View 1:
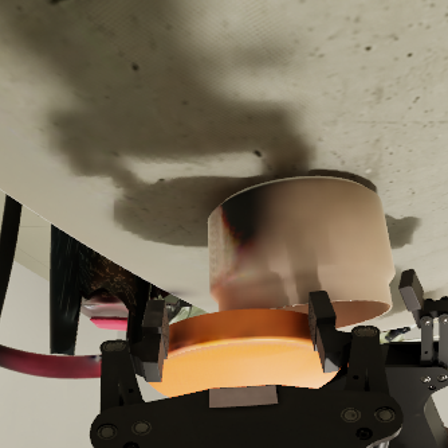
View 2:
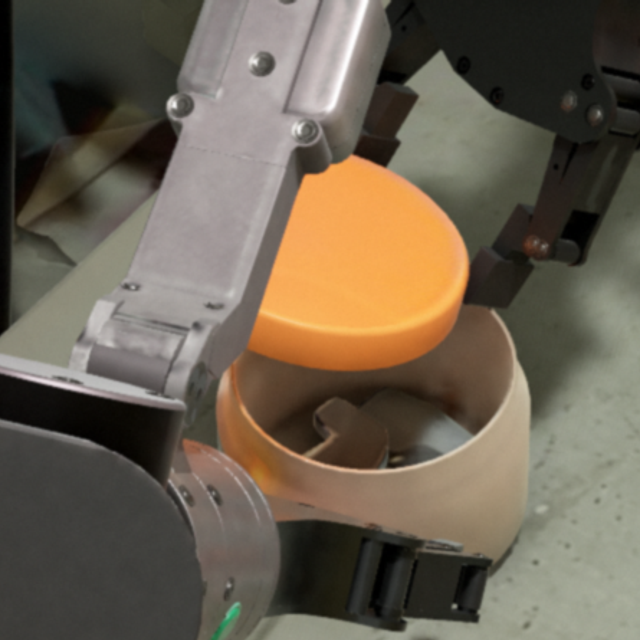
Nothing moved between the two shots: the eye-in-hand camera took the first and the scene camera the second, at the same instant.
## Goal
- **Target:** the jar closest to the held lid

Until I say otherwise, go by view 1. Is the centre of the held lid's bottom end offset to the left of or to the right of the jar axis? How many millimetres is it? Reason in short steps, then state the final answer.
Leading end at [242, 352], jar at [306, 320]
Gap along the axis ≈ 13.7 mm
Pushed straight on, it lands at [240, 325]
Its miss has a component of 65.5 px to the left
Scale that way ≈ 2.11 px/mm
Offset = 65.5 / 2.11 = 31.0 mm
So: left, 31.0 mm

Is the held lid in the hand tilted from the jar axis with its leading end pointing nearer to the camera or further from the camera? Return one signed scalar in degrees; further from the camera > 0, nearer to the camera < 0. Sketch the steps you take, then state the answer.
If it were straight, the held lid would be seen about 83° from end-on
It's seen about 67° from end-on
Its tail end leans 83 - 67 = 16° nearer to the camera, so its leading end points further from the camera
So: 16

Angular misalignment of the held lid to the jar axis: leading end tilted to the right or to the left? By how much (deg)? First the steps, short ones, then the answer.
Leading end at [242, 352]
10 mm back along its center line: [243, 371]
If it were straight, that would be at [243, 373]
The difference has a component of 0.8 px to the right
At about 2.19 px/mm, that's 0.8 / 2.19 = 0.4 mm
Its tail end leans asin(0.4 / 10) = 2° that way, so its leading end points to the left
So: left, 2 degrees
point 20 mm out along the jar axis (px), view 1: [310, 360]
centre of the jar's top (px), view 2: [372, 366]
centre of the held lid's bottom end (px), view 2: [308, 270]
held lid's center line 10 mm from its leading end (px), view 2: [315, 243]
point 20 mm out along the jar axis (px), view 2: [371, 318]
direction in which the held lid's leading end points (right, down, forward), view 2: [-0.25, 0.76, 0.60]
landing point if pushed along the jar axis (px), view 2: [309, 303]

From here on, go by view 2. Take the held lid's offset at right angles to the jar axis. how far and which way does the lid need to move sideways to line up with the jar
17.9 mm right
